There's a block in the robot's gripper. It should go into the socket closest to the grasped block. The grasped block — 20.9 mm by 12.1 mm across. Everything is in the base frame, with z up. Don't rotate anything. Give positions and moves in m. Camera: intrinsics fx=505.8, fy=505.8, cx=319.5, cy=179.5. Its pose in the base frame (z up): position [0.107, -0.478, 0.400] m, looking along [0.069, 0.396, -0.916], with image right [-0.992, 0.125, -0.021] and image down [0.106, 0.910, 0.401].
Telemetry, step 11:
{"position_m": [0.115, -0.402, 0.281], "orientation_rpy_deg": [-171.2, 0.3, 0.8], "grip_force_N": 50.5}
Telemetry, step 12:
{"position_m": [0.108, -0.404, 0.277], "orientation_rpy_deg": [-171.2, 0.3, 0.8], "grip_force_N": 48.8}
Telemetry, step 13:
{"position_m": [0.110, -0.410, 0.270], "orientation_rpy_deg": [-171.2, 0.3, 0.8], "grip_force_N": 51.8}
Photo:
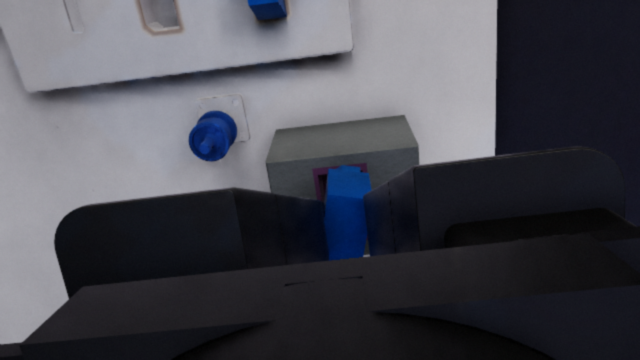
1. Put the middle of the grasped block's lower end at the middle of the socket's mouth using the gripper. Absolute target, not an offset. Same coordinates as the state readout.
[0.111, -0.403, 0.267]

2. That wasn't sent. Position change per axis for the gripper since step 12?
[0.002, -0.006, -0.007]

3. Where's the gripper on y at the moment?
-0.410

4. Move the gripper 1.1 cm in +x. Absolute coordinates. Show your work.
Now at [0.110, -0.410, 0.270]
Move by [0.011, 0.000, 0.000]
x: 0.110 + 0.011 = 0.121
y: -0.410 + 0.000 = -0.410
z: 0.270 + 0.000 = 0.270
Final answer: [0.121, -0.410, 0.270]
